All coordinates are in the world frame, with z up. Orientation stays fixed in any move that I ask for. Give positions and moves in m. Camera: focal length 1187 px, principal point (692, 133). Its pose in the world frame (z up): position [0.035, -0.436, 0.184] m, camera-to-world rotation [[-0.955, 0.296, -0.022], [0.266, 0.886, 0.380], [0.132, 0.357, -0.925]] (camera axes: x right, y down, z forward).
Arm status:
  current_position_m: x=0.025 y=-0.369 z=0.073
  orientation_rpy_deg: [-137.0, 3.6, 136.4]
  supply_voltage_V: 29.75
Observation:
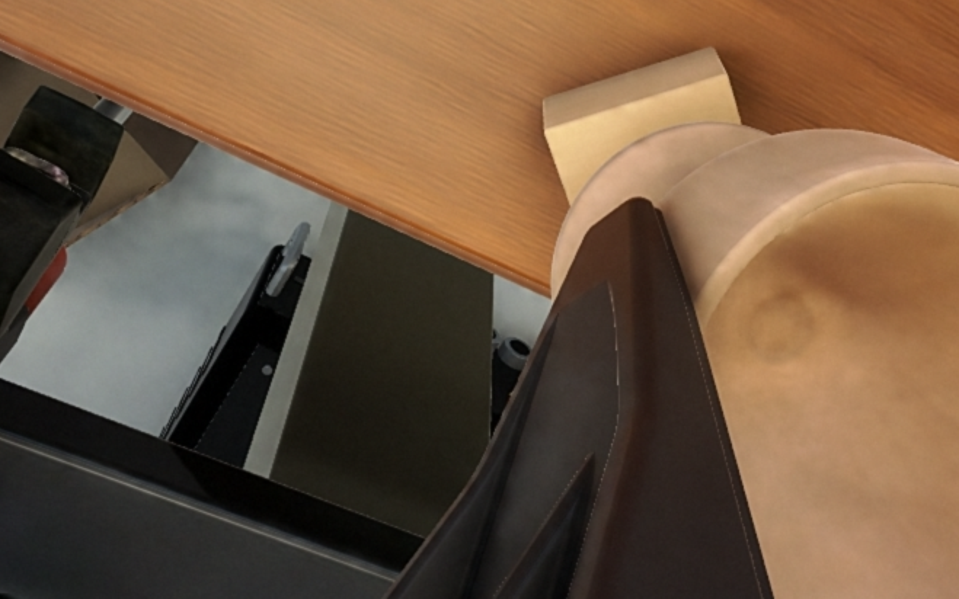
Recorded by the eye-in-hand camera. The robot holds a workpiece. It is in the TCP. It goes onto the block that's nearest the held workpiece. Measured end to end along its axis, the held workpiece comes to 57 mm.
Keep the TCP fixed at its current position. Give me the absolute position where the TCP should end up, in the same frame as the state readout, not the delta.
x=0.025 y=-0.369 z=0.073
